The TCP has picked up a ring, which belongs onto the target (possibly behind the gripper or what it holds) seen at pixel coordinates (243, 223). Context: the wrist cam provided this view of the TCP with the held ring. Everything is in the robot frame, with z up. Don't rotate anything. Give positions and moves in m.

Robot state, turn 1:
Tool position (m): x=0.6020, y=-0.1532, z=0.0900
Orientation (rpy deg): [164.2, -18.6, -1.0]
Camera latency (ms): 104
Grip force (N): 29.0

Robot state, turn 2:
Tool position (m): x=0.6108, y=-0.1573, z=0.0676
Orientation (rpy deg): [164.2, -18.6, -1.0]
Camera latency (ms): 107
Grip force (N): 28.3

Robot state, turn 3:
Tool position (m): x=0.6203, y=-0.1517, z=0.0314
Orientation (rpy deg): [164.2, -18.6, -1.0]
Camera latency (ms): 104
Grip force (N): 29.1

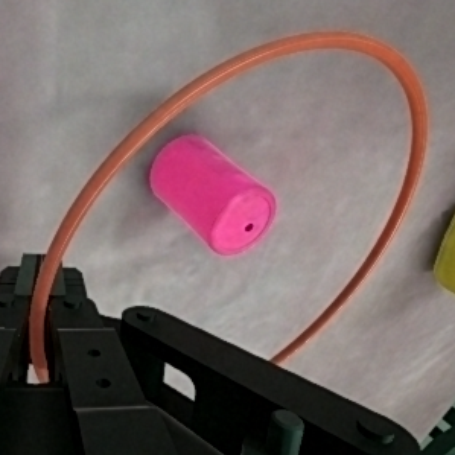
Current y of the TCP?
-0.1517 m
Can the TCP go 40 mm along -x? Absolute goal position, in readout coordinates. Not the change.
x=0.5803, y=-0.1517, z=0.0314
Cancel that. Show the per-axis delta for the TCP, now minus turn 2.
x=0.0095, y=0.0056, z=-0.0362
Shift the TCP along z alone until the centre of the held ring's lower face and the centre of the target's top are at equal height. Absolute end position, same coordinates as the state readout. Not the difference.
x=0.6203, y=-0.1517, z=0.0185
